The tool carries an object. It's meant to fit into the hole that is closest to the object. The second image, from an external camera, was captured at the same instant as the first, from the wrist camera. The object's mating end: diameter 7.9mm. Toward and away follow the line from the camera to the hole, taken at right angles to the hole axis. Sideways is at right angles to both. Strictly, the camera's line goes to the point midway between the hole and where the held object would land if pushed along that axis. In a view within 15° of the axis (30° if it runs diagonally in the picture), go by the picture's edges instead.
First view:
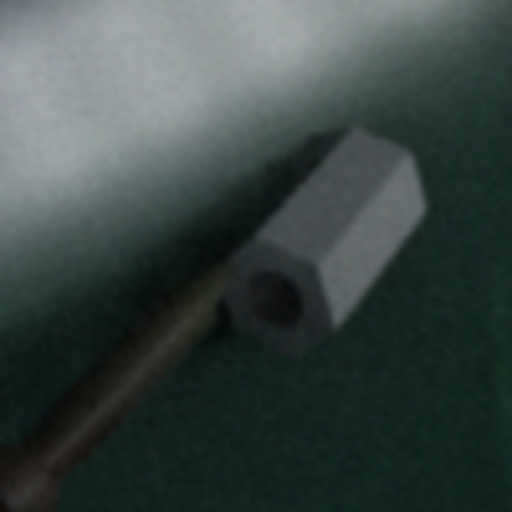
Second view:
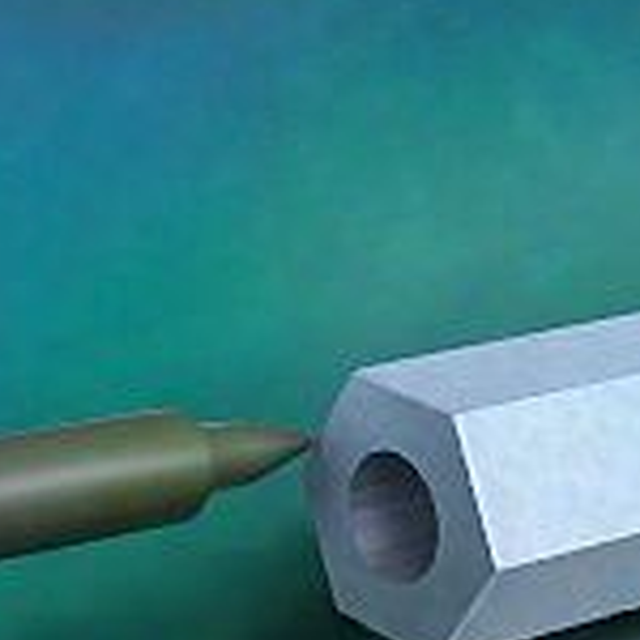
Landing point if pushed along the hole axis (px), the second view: [324, 437]
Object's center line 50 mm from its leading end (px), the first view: [46, 455]
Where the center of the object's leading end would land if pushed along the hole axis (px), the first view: [233, 258]

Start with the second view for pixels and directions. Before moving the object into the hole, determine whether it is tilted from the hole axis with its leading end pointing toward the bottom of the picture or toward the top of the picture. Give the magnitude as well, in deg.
Down, 1.3 degrees

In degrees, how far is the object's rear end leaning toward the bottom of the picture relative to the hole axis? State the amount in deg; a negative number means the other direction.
-1.3
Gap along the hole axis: 1 mm

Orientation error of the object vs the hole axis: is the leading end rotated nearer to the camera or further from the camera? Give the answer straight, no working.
Further
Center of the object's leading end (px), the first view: [229, 263]
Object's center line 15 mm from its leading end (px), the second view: [137, 472]
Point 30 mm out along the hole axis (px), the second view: [20, 608]

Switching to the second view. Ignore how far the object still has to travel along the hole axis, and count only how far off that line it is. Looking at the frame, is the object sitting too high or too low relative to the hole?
Too high

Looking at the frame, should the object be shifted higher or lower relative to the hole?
Lower
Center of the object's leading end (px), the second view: [308, 440]
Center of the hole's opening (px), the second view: [392, 517]
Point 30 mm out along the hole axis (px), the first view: [172, 413]
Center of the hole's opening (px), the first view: [274, 298]

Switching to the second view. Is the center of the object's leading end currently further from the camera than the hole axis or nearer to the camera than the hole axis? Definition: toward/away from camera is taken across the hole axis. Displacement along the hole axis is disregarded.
Further

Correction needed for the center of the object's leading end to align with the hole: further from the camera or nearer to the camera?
Nearer
